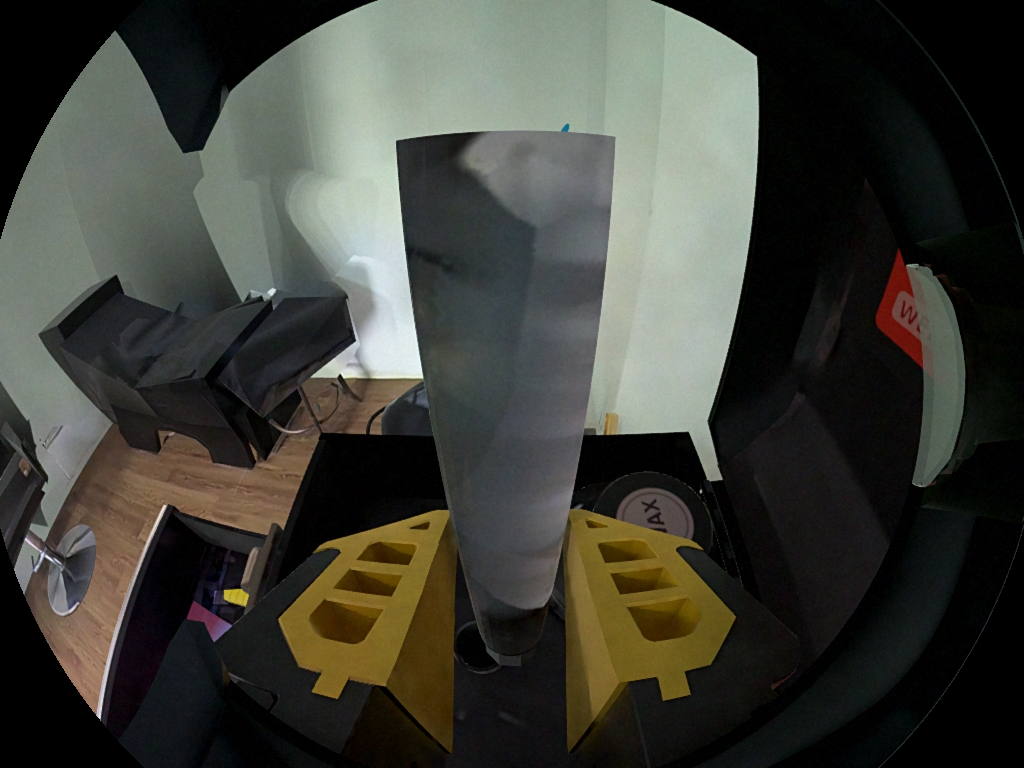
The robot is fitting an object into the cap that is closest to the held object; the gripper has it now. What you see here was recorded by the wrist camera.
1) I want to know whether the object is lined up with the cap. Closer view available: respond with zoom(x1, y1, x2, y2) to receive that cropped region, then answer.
zoom(440, 540, 620, 720)
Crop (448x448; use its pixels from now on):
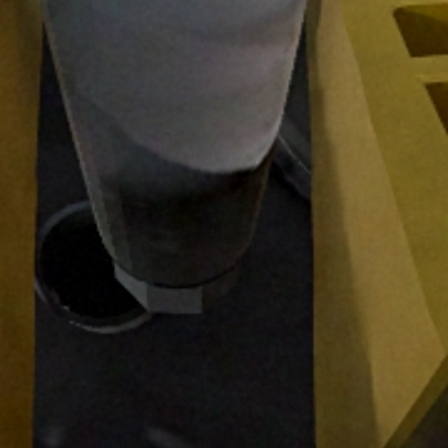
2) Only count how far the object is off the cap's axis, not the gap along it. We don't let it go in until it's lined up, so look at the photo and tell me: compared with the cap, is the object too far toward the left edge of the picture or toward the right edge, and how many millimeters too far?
Toward the right edge, 14.7 mm
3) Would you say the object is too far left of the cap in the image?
No
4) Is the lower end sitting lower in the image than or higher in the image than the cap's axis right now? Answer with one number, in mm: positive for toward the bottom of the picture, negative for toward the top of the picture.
2.0
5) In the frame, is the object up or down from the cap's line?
It's down from the line in the frame.
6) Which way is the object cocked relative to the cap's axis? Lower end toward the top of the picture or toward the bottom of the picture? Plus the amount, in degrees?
down, 14°
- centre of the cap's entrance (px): (98, 262)
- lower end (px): (178, 260)
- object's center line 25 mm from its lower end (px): (176, 199)
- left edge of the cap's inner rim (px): (38, 259)
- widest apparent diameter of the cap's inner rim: 121 px
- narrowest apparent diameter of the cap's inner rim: 108 px
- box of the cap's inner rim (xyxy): [38, 208, 158, 316]
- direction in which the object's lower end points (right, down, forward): [0.01, 0.89, 0.46]
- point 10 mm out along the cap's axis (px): (93, 255)
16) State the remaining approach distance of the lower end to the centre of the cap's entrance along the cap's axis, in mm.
Can't tell exactly when looking along the axis: probably 8 to 28 mm. A look from the side would help.
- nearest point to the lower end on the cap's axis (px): (88, 247)
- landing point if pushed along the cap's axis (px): (179, 273)
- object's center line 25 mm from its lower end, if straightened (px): (175, 238)
